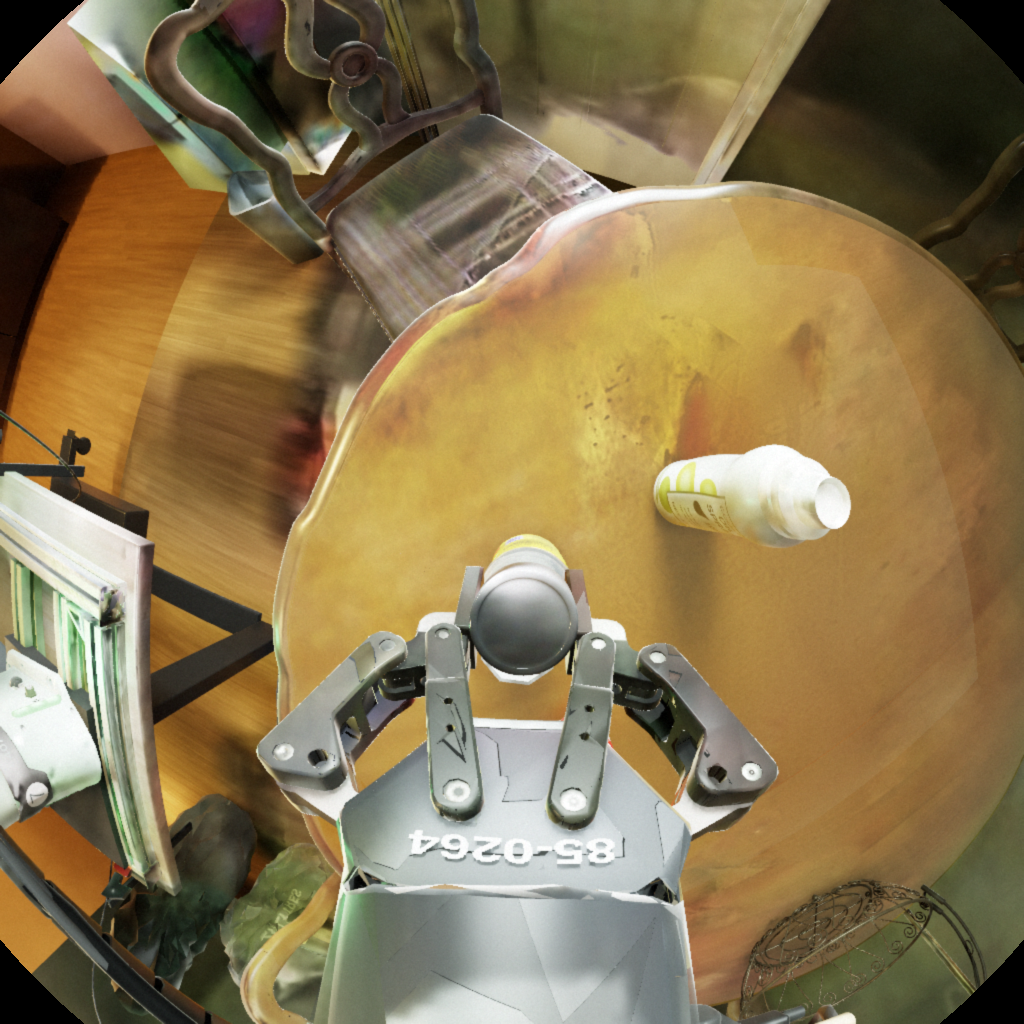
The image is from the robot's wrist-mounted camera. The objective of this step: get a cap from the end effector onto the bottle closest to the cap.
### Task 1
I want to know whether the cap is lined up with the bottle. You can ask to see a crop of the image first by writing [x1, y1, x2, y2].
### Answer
[440, 470, 690, 720]
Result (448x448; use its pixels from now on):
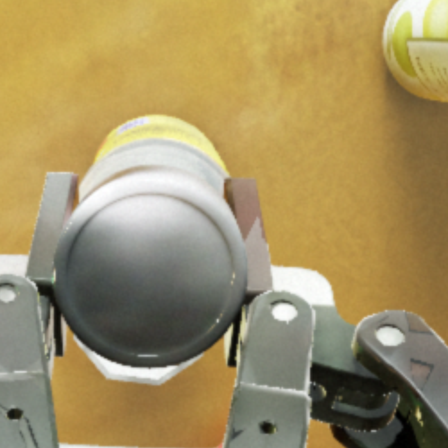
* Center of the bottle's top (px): (141, 323)
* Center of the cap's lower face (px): (151, 251)
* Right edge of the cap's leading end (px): (241, 256)
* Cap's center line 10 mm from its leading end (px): (150, 265)
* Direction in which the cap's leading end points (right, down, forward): [0.05, -0.05, 1.00]
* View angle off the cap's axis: 15°
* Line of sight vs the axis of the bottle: 20°
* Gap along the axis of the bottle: 9.8 mm
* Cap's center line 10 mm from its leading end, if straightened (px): (151, 265)
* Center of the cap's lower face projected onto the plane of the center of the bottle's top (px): (152, 239)
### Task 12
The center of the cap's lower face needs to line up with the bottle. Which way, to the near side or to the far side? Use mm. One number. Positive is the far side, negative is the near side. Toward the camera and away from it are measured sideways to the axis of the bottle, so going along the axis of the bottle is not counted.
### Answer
18.9
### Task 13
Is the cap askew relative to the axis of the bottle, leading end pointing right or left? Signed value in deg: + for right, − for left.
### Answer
0
